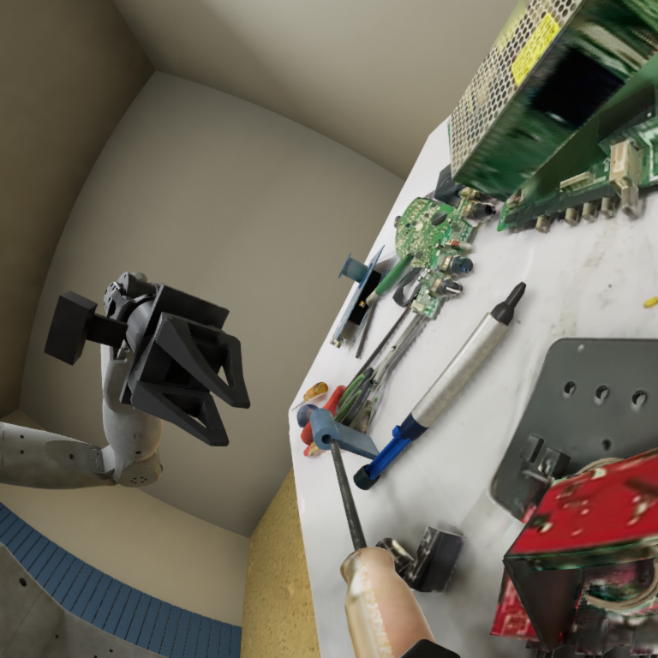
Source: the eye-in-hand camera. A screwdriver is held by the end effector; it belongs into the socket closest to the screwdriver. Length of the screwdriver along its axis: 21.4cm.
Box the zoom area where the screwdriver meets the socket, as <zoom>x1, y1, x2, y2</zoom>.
<zoom>280, 420, 380, 520</zoom>
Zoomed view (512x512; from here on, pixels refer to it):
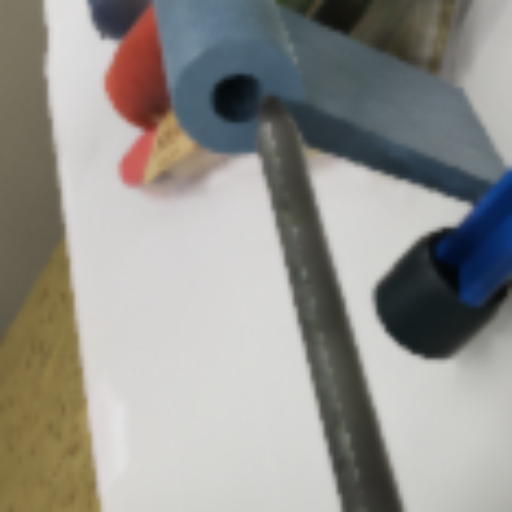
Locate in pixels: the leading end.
(269, 103)
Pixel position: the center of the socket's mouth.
(239, 98)
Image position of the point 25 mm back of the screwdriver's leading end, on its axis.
(292, 183)
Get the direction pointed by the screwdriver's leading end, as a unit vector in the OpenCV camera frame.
[-0.11, -0.12, 0.99]
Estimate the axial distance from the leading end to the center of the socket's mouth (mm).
0.4
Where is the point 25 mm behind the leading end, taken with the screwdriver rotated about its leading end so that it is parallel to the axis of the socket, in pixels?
(294, 185)
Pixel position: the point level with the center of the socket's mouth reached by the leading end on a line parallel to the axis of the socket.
(268, 102)
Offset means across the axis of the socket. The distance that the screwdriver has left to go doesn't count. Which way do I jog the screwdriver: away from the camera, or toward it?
toward
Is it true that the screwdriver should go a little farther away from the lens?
No
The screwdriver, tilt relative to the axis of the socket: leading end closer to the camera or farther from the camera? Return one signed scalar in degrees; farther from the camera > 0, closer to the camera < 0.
1
